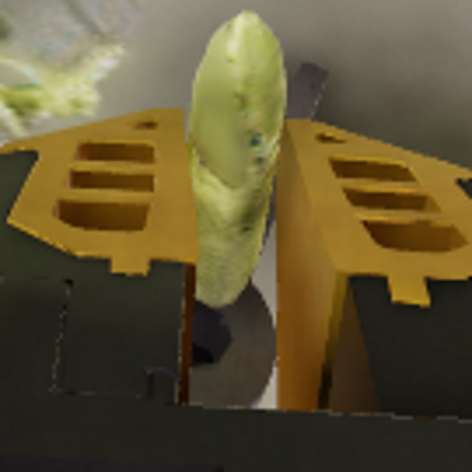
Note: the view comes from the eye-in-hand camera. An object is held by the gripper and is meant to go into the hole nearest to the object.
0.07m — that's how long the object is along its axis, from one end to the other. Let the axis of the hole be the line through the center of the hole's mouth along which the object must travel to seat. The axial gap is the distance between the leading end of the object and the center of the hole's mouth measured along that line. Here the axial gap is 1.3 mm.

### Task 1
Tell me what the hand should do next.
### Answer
Tilt the object's rear end 5.3° to the right and 5.8° nearer to the camera, pivoting on its leading end. Move the object 2 mm to the left and 6 mm nearer to the camera. Then guide it straight in.
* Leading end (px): (212, 302)
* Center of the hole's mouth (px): (190, 332)
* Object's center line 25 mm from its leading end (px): (223, 216)
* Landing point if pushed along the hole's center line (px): (211, 306)
